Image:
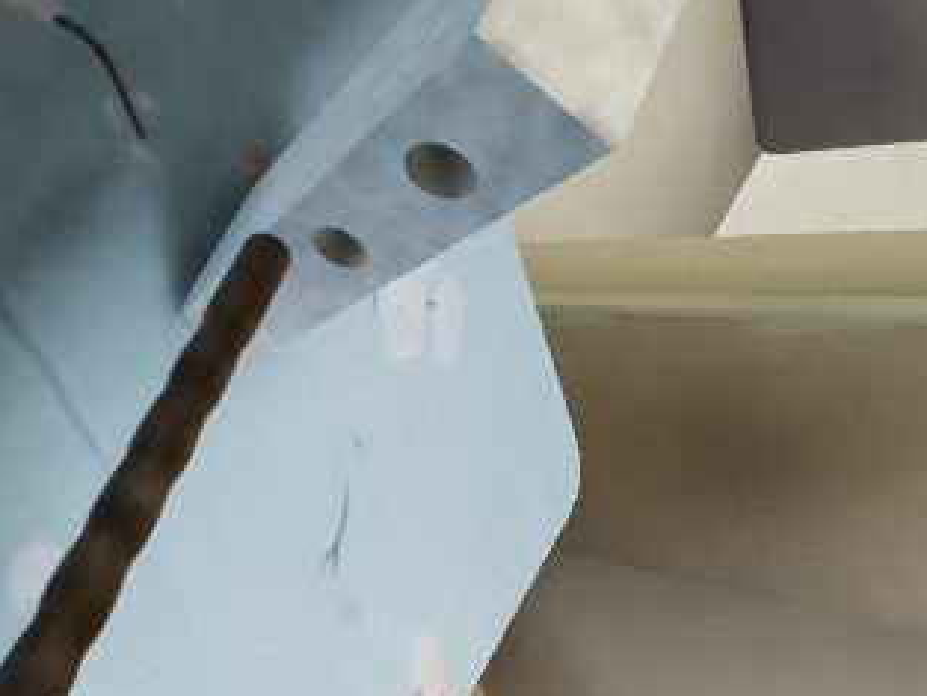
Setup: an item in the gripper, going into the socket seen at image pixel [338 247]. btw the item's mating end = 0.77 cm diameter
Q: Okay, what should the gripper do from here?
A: Swing the item's back end 13 deg farther from the camera, pivoting on its leading end. Move the item 9 mm right and 5 mm farther from the camera. Then guide it straight in.
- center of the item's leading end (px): (269, 249)
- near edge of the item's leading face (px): (277, 232)
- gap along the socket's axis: 9 mm
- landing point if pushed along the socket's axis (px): (296, 203)
